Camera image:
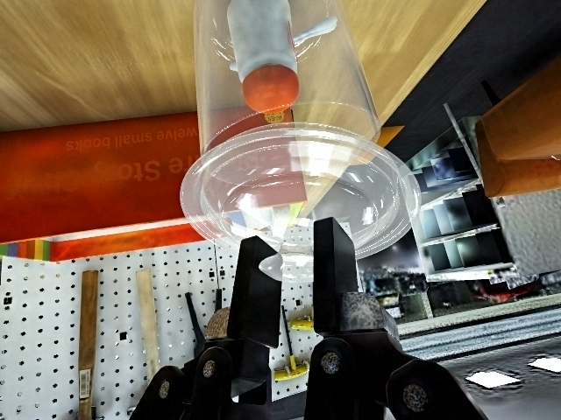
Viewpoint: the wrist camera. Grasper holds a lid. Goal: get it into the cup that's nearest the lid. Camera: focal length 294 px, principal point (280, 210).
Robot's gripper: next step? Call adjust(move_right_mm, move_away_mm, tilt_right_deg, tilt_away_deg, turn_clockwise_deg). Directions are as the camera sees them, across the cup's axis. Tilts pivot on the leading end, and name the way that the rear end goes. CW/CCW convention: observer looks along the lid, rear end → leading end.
adjust(0.5, 17.3, 9, 21, 0)
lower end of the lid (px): (297, 198)
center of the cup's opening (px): (291, 155)
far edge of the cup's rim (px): (295, 182)
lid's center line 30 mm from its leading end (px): (296, 263)
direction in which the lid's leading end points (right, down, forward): [0.05, -0.83, 0.56]
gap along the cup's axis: 28.3 mm
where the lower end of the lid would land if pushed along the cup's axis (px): (287, 140)
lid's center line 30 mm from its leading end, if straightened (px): (310, 269)
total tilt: 22.7°
